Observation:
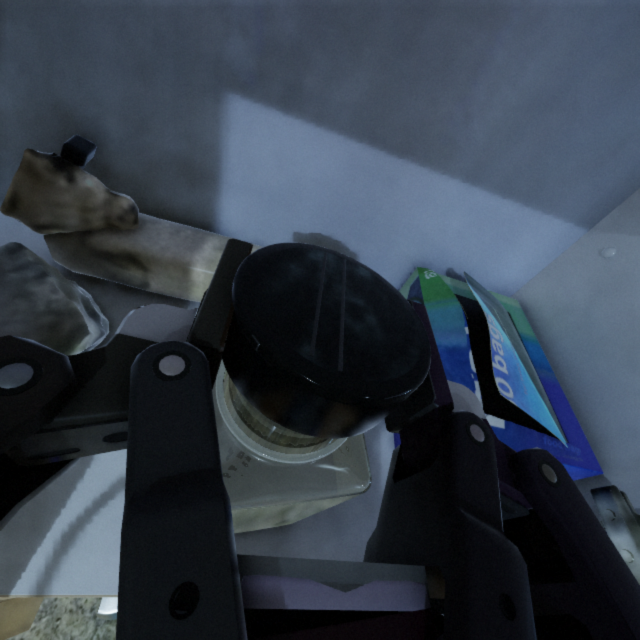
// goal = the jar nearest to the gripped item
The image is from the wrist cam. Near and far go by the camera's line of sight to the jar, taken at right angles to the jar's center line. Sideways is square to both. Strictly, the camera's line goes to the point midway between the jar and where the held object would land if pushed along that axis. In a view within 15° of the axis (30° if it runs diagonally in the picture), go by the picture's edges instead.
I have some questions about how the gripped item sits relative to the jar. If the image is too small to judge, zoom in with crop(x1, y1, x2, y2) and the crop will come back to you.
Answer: crop(160, 220, 480, 540)
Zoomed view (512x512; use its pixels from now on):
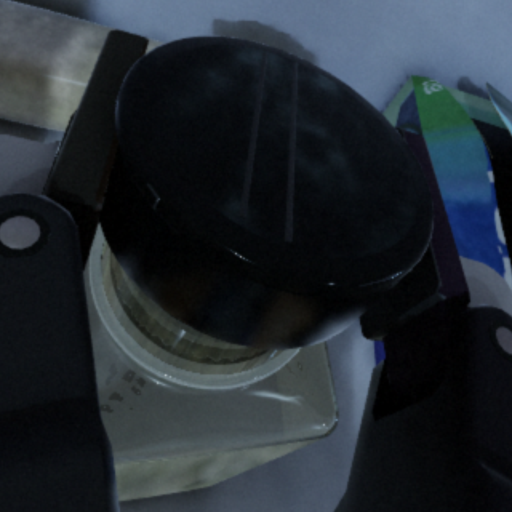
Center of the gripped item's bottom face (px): [246, 207]
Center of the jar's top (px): [232, 228]
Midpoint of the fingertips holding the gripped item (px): [261, 110]
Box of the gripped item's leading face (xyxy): [94, 108, 374, 351]
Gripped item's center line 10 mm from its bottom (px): [267, 172]
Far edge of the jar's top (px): [272, 156]
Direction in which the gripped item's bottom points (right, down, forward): [-0.39, 0.68, 0.63]
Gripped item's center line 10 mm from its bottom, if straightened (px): [263, 176]
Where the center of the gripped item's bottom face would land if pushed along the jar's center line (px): [226, 242]
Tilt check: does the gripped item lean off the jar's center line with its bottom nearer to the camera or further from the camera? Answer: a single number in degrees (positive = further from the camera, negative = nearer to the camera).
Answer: -8.4
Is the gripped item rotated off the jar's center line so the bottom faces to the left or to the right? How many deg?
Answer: 1.4° left
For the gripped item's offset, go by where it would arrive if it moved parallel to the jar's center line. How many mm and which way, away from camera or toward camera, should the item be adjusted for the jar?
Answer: 3.7 mm away from the camera.
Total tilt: 8.5°
